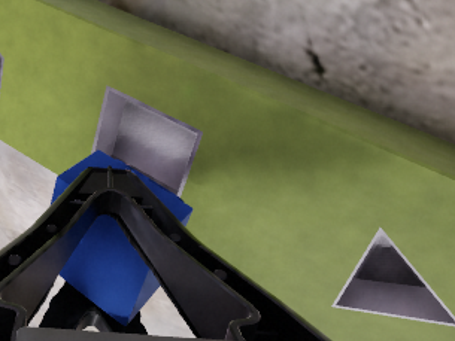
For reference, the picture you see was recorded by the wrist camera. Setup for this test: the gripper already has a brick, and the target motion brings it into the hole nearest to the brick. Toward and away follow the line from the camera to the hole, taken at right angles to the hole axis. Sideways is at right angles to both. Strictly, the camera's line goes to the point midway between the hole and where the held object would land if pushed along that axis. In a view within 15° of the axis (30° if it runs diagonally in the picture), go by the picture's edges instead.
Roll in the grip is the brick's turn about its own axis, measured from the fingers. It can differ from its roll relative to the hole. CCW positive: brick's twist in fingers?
-8°
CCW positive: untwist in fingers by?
+8°
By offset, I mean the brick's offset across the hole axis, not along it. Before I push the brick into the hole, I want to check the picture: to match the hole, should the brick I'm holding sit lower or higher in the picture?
higher
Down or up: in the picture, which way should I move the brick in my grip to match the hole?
up
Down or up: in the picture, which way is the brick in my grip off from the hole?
down
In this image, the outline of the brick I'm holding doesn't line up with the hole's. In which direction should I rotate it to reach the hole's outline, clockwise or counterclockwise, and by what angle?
Counterclockwise, 3°.
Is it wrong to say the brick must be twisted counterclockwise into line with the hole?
No
